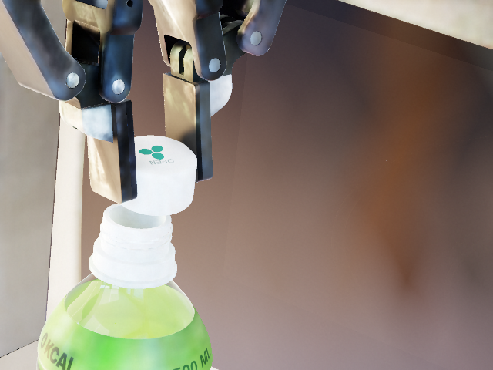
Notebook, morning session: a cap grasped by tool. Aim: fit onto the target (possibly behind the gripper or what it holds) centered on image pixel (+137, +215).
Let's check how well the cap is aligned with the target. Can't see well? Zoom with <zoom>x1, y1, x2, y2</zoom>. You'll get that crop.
<zoom>80, 100, 260, 280</zoom>
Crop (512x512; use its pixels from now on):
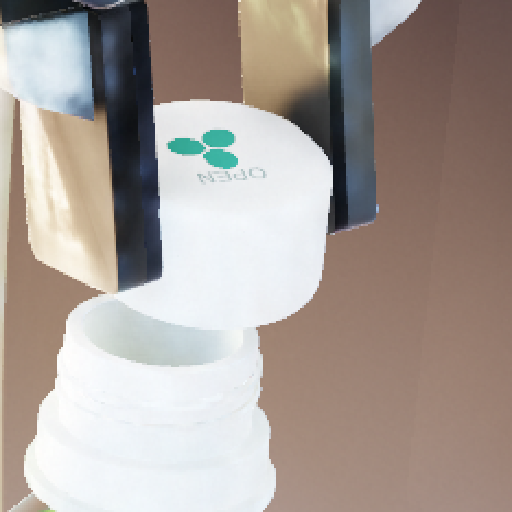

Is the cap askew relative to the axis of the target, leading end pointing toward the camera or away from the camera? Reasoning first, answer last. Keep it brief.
If it were straight, the cap would be seen about 65° from end-on
It's seen about 58° from end-on
Its rear end leans 65 - 58 = 7° toward the camera, so its leading end points away from the camera
So: away

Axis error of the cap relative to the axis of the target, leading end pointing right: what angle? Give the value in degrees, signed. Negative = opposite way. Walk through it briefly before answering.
Leading end at (204, 270)
10 mm back along its center line: (212, 204)
If it were straight, that would be at (211, 200)
The difference has a component of 1.5 px right
At about 7.78 px/mm, that's 1.5 / 7.78 = 0.2 mm
Its rear end leans asin(0.2 / 10) = 1° that way, so its leading end points left
So: -1

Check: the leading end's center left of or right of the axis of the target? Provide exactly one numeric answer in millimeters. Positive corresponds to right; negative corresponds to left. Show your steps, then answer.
Leading end at (204, 270), target at (162, 329)
Gap along the axis ≈ 5.5 mm
Pushed straight on, it lands at (201, 308)
Its miss has a component of 36.4 px right
Scale that way ≈ 7.74 px/mm
Offset = 36.4 / 7.74 = 4.7 mm
So: 4.7

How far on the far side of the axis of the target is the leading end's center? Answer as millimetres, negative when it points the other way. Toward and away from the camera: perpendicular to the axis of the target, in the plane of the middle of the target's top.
7.4

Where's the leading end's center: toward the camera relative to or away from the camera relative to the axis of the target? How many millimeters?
away, 7.4 mm

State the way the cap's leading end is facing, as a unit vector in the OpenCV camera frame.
[-0.12, 0.84, 0.52]
